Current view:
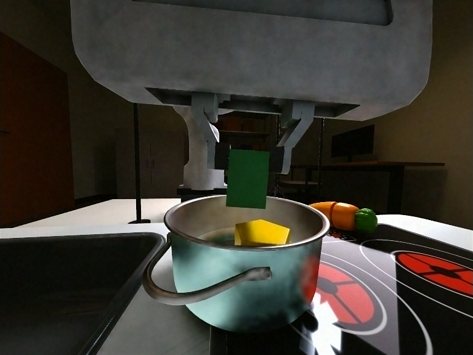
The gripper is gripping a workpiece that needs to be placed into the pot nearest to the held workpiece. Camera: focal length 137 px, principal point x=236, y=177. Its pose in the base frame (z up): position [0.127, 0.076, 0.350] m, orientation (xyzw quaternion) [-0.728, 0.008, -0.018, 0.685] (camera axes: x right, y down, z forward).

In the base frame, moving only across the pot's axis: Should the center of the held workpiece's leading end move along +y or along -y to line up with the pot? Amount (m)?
Unclear from this view: probably between 0.0060 m +y and 0.0180 m +y. I'd look again from closer, or from another side.

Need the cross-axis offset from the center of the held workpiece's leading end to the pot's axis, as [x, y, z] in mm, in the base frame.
[1.4, 7.3, 0.0]

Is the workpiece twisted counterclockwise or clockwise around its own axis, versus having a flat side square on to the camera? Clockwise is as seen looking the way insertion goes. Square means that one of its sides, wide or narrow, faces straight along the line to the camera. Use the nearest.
Counterclockwise

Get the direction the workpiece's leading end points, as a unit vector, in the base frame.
[-0.05, -0.03, -1.00]

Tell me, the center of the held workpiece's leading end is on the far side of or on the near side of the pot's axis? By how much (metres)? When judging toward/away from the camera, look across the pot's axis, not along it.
Can't tell exactly from this view: probably between 0.0140 m to the near side and 0.0010 m to the near side. A closer look or another angle would help.

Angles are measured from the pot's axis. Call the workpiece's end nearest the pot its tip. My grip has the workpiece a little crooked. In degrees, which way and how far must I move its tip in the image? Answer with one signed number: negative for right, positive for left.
-3°

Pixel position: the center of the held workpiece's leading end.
x=243, y=201

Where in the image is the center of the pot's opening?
x=244, y=207

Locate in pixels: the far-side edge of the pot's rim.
x=244, y=194

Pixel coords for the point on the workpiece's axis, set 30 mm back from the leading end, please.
x=246, y=163

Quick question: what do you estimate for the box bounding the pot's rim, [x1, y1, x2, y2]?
[169, 194, 324, 244]

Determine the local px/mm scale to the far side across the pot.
0.3

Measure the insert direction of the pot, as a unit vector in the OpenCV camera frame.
[-0.02, 1.00, 0.06]

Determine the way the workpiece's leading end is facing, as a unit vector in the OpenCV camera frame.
[-0.07, 1.00, 0.03]

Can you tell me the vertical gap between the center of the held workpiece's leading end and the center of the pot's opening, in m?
0.0066 m

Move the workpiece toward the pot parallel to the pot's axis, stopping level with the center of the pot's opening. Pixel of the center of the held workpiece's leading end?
x=243, y=210

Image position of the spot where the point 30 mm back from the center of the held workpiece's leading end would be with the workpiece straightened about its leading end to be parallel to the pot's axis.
x=244, y=163
